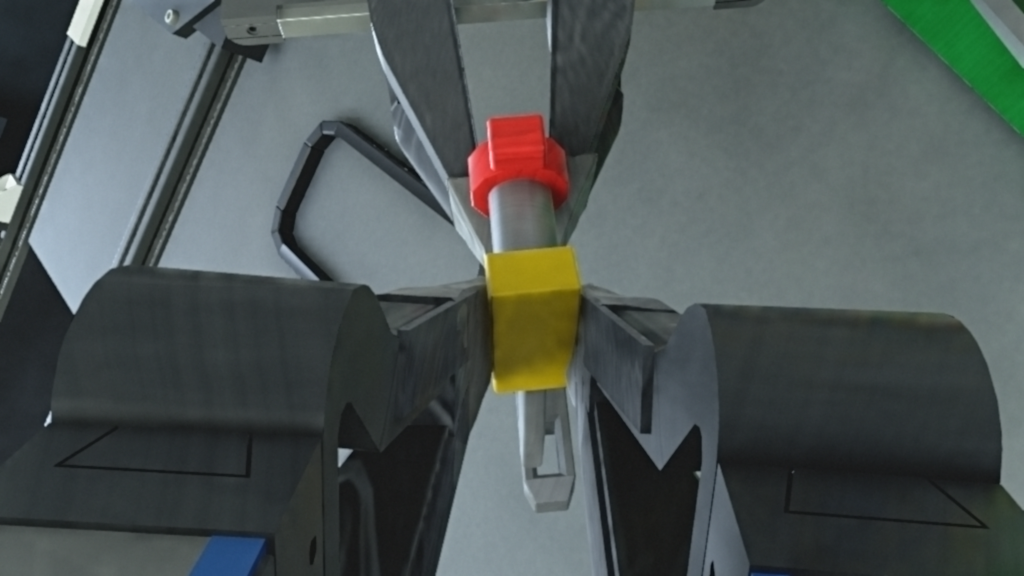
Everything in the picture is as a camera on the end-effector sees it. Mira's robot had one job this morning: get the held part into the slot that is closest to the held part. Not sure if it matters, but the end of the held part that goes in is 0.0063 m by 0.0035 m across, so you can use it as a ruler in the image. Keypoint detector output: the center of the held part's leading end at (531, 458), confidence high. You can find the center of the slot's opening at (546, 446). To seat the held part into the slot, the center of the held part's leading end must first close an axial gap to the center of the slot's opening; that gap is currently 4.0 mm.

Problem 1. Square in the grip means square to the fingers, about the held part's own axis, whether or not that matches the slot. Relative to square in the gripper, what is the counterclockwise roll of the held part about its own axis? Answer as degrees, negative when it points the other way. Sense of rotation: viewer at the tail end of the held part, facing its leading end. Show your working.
Across its leading end, its midline runs from (521, 459) to (541, 457)
Square in the fingers, that would run from (521, 458) to (541, 459)
So it's rolled about 10° counterclockwise
Final answer: 10
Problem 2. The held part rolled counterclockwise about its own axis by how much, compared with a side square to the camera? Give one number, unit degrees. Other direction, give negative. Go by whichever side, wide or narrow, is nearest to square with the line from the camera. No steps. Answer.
7
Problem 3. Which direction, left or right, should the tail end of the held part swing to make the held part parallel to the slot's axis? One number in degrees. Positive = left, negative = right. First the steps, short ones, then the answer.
Leading end at (531, 458)
30 mm back along its center line: (532, 351)
If it were straight, that would be at (529, 392)
The difference has a component of 1.9 px right
At about 6.97 px/mm, that's 1.9 / 6.97 = 0.3 mm
Its tail end leans asin(0.3 / 30) = 1° that way, so its leading end points left
Final answer: 1
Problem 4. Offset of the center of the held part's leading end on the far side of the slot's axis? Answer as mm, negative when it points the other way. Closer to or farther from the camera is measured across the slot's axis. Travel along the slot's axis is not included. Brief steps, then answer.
Leading end at (531, 458), slot at (546, 446)
Gap along the axis ≈ 4.0 mm
Pushed straight in, it lands at (531, 465)
Its miss has a component of 20.0 px toward the camera
Scale that way ≈ 5.55 px/mm
Offset = 20.0 / 5.55 = 3.6 mm
Final answer: -3.6
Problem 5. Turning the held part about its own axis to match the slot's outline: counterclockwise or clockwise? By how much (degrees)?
2 degrees clockwise
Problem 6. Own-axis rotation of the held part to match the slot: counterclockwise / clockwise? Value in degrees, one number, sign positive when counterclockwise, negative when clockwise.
-2
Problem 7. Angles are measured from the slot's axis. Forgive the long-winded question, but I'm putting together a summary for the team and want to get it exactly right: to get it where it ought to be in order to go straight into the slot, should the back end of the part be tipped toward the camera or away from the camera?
Toward
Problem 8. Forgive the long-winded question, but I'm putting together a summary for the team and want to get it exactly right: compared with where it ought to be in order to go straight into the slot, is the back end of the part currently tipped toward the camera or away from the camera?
Away
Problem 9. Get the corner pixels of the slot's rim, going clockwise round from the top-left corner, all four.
(530, 419), (556, 417), (562, 472), (536, 475)
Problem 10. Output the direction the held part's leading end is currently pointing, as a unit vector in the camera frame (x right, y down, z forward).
[0.01, 0.65, 0.76]
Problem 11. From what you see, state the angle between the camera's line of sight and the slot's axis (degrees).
19
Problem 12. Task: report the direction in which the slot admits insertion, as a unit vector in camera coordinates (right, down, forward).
[0.02, 0.47, 0.88]
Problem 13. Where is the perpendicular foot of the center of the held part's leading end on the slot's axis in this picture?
(546, 438)
